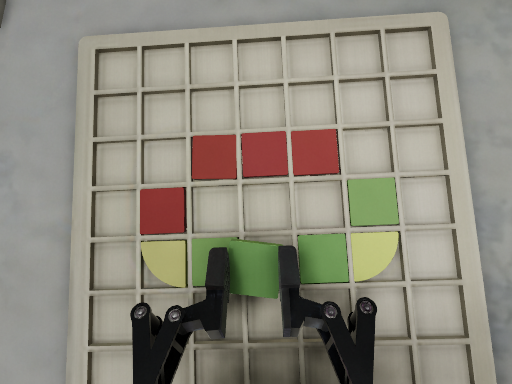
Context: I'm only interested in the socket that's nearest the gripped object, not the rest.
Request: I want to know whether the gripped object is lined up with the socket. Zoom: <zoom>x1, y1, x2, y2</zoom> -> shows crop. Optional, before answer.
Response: <zoom>200, 190, 350, 340</zoom>
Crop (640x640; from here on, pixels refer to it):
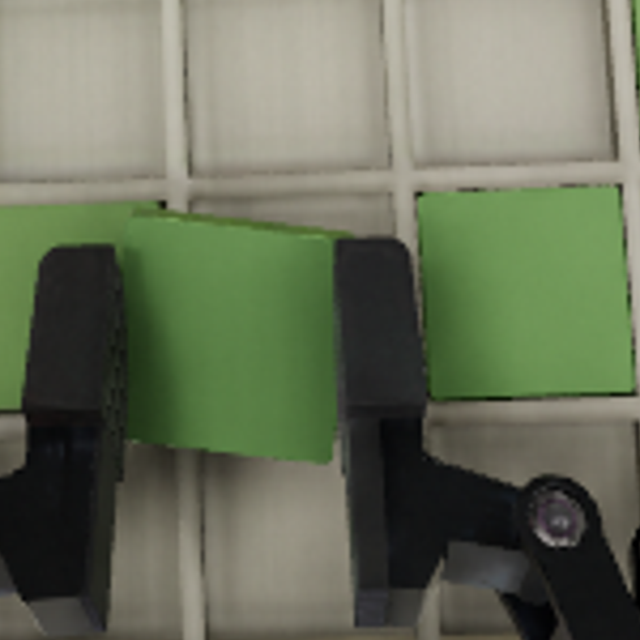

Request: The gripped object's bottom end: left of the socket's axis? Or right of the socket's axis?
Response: Left

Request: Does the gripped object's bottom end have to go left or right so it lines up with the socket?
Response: Right

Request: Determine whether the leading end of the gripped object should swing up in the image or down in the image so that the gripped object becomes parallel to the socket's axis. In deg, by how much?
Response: Unclear from this view: somewhere between 11.0° up and 23.0° down. I'd look again from closer, or from another side.

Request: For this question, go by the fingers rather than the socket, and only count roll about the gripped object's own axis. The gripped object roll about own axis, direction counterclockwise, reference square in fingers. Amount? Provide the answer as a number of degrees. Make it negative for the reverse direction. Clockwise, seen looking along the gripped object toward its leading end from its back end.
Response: -8.6

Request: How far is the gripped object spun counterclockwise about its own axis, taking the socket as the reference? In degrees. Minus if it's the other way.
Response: -9.2

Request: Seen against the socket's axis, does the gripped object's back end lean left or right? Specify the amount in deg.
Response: Hard to tell from this view: probably between 18.0° left and 17.0° right. A closer look or another angle would help.

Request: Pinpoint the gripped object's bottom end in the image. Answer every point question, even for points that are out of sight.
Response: (231, 329)

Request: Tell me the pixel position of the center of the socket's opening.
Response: (295, 300)

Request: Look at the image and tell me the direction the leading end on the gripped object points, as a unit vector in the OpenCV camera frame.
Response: [0.03, -0.09, 1.00]

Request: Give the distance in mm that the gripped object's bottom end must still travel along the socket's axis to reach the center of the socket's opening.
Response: Hard to tell when looking along the axis: about 8 to 24 mm. A look from the side would settle it.

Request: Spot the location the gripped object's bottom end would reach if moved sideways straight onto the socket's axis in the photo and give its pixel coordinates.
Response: (295, 321)

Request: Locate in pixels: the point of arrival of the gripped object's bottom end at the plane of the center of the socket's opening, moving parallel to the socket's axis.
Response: (238, 306)
